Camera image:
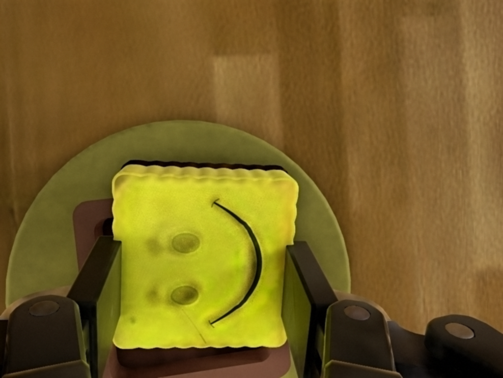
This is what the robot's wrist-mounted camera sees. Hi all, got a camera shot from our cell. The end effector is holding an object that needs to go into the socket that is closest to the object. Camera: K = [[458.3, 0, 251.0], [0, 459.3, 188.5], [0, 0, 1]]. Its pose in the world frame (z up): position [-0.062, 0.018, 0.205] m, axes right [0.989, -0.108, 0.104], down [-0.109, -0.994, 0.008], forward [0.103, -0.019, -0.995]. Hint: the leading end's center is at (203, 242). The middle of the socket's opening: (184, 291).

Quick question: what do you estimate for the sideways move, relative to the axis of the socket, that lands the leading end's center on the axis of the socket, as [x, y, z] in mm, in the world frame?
[-8.3, -16.6, 0.0]
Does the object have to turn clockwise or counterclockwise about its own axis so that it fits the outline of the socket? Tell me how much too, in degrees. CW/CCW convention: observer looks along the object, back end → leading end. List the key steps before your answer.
Across its leading end, its midline runs from (121, 240) to (282, 243)
Matched to the socket, that would run from (122, 252) to (282, 232)
So it's rolled about 8° clockwise
Answer: Counterclockwise, 8°
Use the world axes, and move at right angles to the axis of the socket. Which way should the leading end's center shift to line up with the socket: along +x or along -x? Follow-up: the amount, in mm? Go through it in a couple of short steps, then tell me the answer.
Move right ≈ -6.4 mm, along [0.99, -0.11, 0.00]
Move down in the image ≈ 17.4 mm, along [-0.11, -0.99, 0.00]
x: -6.4 × 0.99 + 17.4 × -0.11 = -8.2 mm
Answer: -x, 8.2 mm
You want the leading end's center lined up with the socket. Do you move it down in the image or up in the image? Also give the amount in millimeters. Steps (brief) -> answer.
Leading end at (203, 242), socket at (184, 291)
Gap along the axis ≈ 7.2 mm
Pushed straight in, it lands at (203, 239)
Its miss has a component of 51.6 px up in the image
Scale that way ≈ 2.97 px/mm
Offset = 51.6 / 2.97 = 17.4 mm
Answer: Down, 17.4 mm
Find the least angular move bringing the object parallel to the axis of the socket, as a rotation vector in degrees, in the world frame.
[-11, 0, 0]
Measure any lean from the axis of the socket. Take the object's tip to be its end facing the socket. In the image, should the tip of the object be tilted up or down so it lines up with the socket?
down
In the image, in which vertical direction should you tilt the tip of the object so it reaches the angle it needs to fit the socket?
Down
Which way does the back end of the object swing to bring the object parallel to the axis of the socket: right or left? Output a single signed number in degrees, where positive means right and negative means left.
-1
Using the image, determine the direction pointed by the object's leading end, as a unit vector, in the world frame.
[0.01, 0.18, -0.98]
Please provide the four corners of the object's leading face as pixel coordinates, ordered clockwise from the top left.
(121, 158), (288, 165), (277, 317), (121, 317)
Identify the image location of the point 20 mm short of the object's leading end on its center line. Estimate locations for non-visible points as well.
(204, 264)
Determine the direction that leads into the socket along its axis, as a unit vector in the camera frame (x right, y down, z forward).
[-0.10, -0.01, 0.99]
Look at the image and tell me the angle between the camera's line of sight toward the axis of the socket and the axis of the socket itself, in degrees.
13°
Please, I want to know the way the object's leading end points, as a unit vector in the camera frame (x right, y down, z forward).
[-0.11, -0.19, 0.97]
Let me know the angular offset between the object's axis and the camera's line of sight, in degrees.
18°
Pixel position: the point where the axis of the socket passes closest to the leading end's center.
(183, 296)
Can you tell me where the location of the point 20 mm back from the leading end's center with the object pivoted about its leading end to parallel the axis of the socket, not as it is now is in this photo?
(204, 251)
